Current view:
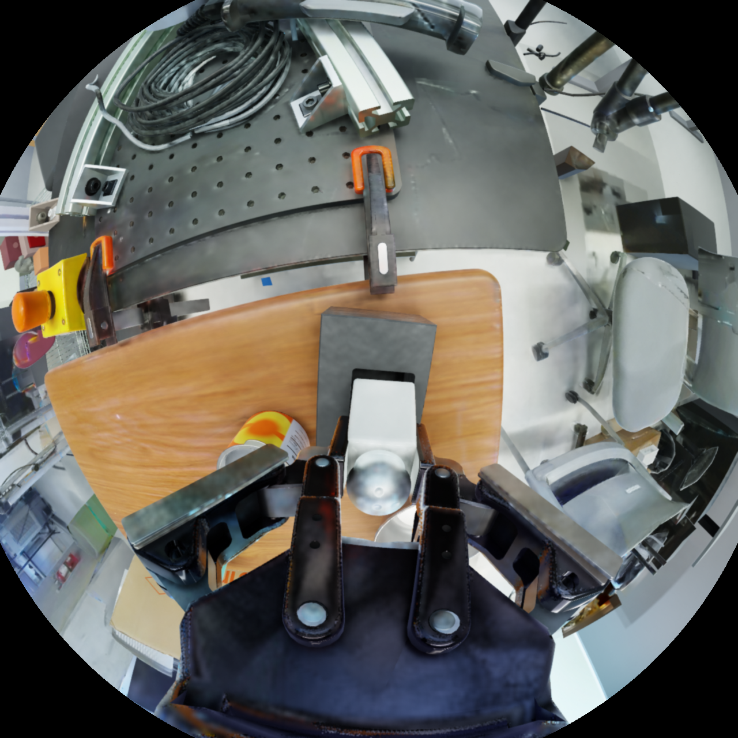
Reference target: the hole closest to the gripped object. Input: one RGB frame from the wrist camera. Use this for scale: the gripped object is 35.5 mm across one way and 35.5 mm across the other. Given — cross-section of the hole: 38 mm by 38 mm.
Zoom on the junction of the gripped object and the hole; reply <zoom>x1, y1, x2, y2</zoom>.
<zoom>260, 290, 510, 540</zoom>
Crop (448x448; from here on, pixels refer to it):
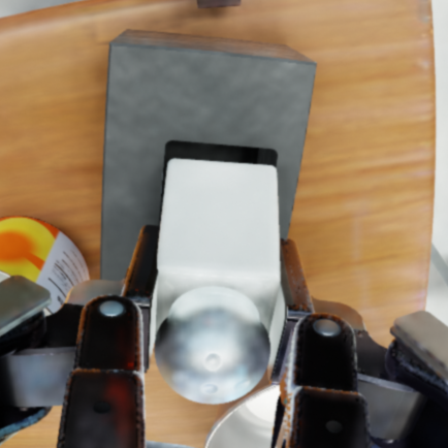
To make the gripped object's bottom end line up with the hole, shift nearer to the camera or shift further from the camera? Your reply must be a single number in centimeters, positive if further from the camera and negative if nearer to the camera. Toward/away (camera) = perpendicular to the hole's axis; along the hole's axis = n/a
-0.26
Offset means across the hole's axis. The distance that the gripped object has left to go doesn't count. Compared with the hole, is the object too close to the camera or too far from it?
Too far
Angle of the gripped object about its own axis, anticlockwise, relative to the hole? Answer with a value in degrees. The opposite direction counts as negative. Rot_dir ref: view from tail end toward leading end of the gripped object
+3
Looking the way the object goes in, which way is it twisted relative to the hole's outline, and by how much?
Counterclockwise, 3°
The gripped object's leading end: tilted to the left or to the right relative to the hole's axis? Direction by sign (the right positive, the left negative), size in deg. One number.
+6
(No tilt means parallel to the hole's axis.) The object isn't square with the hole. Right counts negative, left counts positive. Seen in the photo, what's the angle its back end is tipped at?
6°
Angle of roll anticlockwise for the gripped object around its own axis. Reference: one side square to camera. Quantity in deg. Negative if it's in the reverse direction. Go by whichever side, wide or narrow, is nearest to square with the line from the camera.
-2
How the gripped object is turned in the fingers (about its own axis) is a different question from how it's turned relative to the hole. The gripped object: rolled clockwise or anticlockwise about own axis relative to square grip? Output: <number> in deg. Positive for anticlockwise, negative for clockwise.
+2
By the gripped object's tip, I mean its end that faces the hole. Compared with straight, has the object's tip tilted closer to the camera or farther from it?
Closer to the camera.
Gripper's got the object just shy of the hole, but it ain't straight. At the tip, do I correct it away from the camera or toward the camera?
Away
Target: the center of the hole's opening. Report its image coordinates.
(216, 197)
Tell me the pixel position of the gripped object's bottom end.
(218, 208)
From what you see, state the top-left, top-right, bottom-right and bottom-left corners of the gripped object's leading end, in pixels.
(168, 156), (277, 164), (264, 255), (165, 248)
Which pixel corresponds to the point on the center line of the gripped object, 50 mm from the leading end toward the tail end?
(214, 303)
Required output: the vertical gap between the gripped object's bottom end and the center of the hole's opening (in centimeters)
0.38 cm
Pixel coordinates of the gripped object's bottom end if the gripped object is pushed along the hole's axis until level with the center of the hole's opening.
(218, 203)
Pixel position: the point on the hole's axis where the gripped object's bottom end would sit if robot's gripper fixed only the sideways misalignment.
(217, 201)
